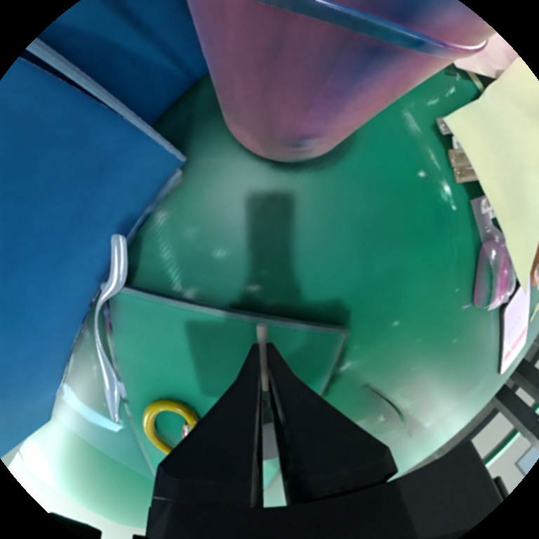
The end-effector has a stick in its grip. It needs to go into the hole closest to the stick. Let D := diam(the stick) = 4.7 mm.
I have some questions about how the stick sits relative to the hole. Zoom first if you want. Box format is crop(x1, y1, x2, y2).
crop(210, 320, 310, 420)
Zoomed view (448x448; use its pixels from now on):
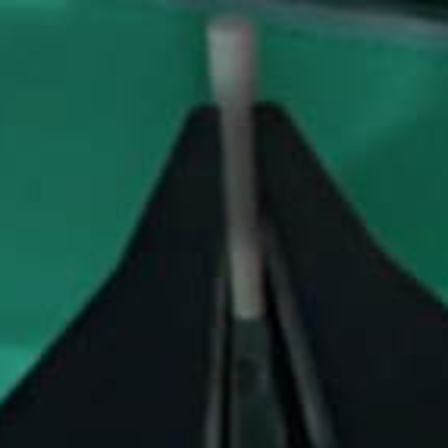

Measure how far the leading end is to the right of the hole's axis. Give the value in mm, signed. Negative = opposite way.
2.1

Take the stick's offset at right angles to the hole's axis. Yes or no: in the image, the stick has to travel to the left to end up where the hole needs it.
Yes

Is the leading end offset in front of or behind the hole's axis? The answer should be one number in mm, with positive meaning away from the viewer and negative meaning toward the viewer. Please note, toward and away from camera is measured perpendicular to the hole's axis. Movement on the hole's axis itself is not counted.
2.5

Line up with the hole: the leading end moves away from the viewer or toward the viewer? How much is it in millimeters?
Toward, 2.5 mm

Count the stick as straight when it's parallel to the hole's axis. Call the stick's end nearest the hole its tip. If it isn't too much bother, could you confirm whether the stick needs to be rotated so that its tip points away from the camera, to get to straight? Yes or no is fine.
Yes

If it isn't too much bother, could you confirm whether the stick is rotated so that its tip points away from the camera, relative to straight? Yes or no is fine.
No

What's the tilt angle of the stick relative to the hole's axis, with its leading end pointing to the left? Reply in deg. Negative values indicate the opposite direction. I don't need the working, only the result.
-1

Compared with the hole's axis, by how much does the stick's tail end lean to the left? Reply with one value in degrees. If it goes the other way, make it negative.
1

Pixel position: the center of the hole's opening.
(231, 377)

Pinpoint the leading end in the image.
(247, 306)

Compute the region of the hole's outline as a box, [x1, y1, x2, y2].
[200, 355, 263, 400]

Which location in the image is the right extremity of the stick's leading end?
(267, 305)

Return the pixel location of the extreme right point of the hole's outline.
(263, 376)

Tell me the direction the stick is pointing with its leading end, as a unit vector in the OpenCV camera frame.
[0.03, 0.98, 0.19]

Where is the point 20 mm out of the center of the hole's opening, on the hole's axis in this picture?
(226, 261)

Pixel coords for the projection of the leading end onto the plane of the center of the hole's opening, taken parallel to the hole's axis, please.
(248, 362)

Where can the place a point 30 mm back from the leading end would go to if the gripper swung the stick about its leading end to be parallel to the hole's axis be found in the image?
(241, 98)

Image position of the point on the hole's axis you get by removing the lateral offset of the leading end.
(229, 321)
